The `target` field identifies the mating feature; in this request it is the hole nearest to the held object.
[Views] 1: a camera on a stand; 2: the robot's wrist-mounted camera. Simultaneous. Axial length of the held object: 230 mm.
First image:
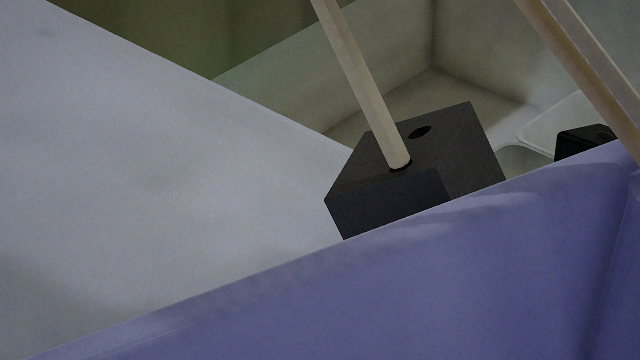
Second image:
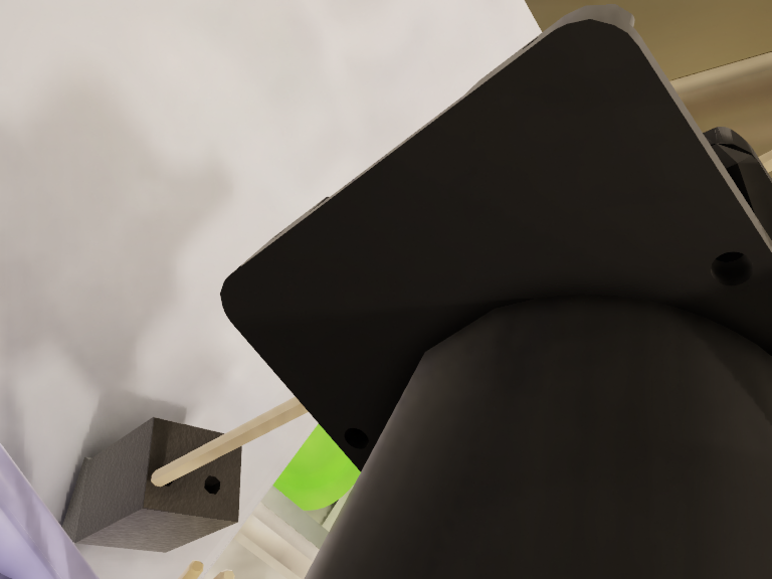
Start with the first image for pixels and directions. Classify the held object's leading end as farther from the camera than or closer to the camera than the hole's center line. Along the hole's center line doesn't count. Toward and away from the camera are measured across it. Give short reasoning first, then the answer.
The first image: leading end at (401, 164), hole at (401, 166)
The second image: leading end at (156, 479), hole at (165, 476)
Let g be the gap along the axis, d the offset away from the first image's camera, and s the offset to the right in the first image
s ≈ 0.2 mm
In the first image it looks 0.3 mm out along the axis: 0.94 g + 0.35 d = 0.3
In the second image it looks -3.2 mm out along the axis: 0.52 g + 0.84 d - 0.14 s = -3.2
Solving: g = 2.2 mm, d = -5.2 mm
Answer: closer
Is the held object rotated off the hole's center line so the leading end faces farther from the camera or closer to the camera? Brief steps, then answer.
If it were straight, the held object would be seen about 70° from end-on
It's seen about 74° from end-on
Its tail end leans 74 - 70 = 4° farther from the camera, so its leading end points closer to the camera
Answer: closer
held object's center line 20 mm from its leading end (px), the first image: (371, 101)
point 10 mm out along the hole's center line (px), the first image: (386, 135)
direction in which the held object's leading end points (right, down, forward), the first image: [0.43, 0.87, 0.26]
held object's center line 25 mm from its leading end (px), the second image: (195, 459)
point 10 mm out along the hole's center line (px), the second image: (178, 469)
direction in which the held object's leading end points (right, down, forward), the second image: [-0.73, 0.44, 0.52]
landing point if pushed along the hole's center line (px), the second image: (153, 481)
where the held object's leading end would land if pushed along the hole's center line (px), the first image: (404, 171)
